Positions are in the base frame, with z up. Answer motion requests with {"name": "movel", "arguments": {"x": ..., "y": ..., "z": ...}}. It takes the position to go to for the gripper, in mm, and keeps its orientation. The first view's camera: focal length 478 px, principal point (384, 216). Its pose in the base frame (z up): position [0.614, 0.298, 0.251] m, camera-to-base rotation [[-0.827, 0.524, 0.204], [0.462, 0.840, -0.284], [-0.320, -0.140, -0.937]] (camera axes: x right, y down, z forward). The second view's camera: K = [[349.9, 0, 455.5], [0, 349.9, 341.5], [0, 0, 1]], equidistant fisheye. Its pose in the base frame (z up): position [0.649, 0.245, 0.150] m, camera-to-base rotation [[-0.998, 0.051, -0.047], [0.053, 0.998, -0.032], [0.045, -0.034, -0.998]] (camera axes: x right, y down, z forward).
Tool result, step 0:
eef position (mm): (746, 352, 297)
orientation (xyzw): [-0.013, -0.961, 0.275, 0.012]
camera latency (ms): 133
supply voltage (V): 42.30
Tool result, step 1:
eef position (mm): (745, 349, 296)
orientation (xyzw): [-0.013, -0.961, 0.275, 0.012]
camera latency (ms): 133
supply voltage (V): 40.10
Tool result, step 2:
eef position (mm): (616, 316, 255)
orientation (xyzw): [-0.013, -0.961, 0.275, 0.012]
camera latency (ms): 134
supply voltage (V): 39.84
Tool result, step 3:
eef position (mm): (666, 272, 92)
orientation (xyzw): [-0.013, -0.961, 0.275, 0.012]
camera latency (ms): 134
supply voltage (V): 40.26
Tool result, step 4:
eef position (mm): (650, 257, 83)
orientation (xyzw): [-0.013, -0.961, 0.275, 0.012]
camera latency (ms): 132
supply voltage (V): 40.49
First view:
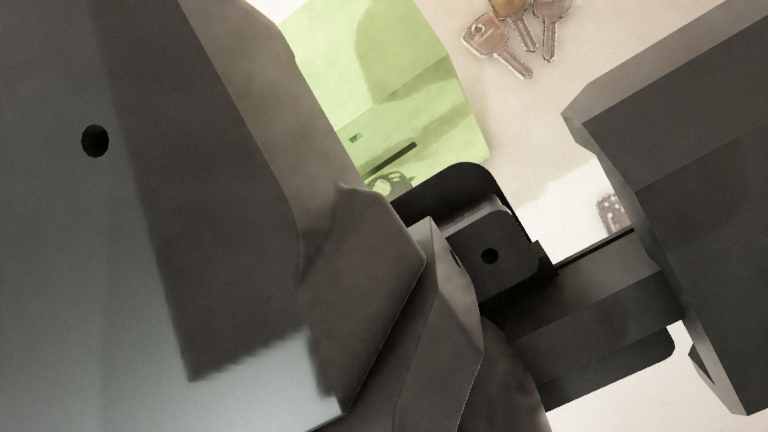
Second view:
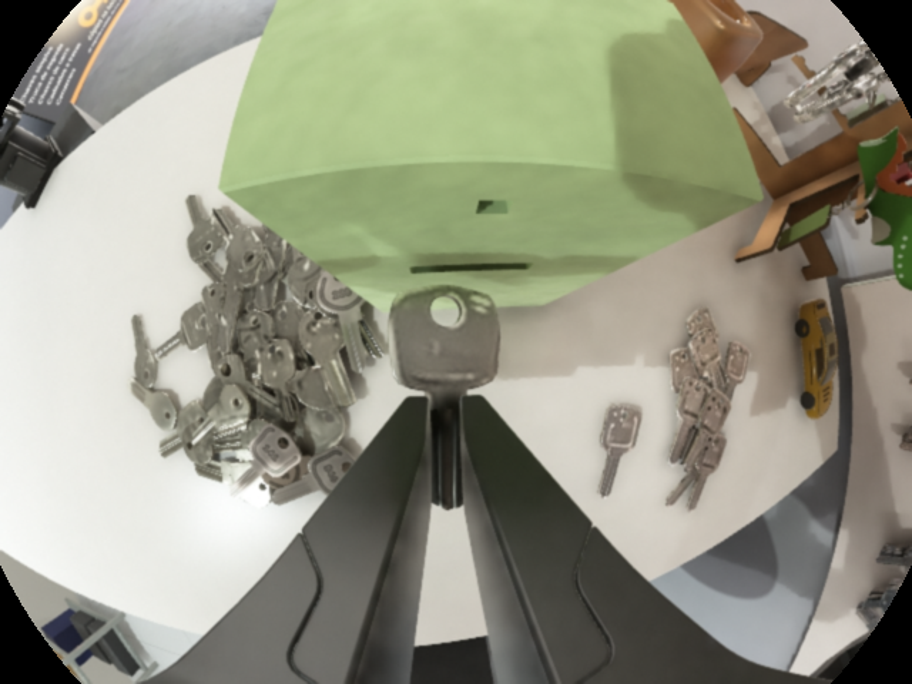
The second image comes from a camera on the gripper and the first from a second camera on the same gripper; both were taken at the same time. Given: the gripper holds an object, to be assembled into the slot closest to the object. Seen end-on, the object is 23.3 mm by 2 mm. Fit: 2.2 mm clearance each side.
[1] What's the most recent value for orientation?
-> [-0.013, -0.961, 0.275, 0.012]
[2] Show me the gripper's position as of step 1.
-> (745, 349, 296)
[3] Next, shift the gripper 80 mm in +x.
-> {"name": "movel", "arguments": {"x": 730, "y": 257, "z": 83}}
